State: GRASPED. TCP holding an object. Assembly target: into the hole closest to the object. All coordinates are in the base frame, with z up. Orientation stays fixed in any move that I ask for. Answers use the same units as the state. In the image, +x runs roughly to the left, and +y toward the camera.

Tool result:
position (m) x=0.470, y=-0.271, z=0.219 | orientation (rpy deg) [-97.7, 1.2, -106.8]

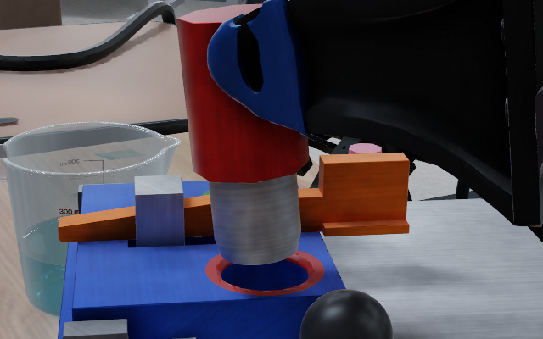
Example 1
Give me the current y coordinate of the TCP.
-0.271 m

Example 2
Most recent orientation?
[-97.7, 1.2, -106.8]

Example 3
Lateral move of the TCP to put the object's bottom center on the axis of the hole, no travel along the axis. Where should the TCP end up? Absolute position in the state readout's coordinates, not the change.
x=0.469, y=-0.281, z=0.219

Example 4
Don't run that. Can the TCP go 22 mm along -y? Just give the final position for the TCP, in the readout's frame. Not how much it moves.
x=0.470, y=-0.293, z=0.219
